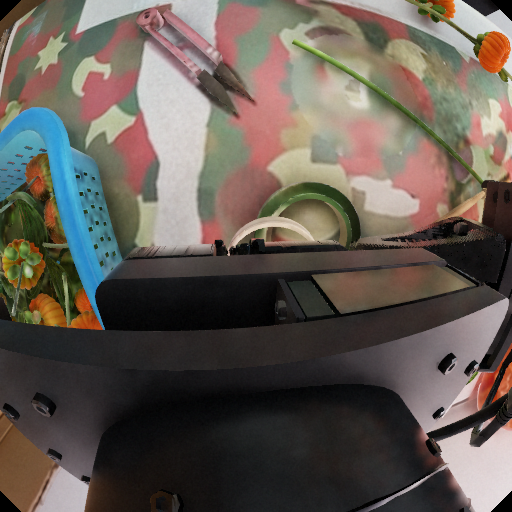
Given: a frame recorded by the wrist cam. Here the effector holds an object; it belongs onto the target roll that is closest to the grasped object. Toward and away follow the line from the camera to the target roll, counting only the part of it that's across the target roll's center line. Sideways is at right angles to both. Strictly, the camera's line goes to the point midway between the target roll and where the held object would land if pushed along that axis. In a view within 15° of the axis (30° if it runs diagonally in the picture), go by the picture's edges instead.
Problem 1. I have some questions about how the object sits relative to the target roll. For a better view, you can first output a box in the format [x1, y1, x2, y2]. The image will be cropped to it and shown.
[100, 100, 390, 390]
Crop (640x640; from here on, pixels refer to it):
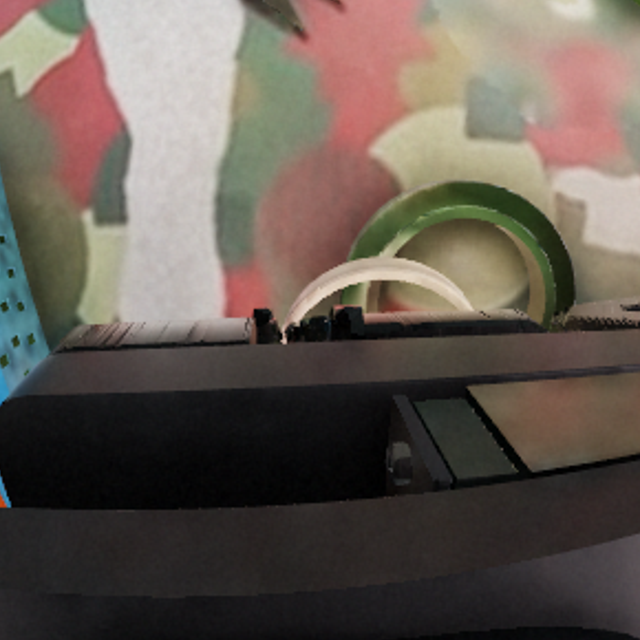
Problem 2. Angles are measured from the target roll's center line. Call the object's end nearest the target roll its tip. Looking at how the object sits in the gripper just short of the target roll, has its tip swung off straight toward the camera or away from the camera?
Its tip has swung 3° toward the camera.
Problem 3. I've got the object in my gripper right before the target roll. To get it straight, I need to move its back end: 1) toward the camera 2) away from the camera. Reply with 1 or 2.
1
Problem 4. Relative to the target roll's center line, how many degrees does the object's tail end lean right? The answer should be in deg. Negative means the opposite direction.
-3
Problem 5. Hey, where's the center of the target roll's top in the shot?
(464, 305)
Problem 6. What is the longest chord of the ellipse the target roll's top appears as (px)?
242
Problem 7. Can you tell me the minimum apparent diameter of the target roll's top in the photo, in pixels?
230
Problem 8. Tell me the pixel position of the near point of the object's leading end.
(335, 267)
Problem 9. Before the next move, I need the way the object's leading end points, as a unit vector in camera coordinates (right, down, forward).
[0.03, -0.39, 0.92]
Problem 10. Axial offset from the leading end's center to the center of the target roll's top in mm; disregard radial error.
9 mm
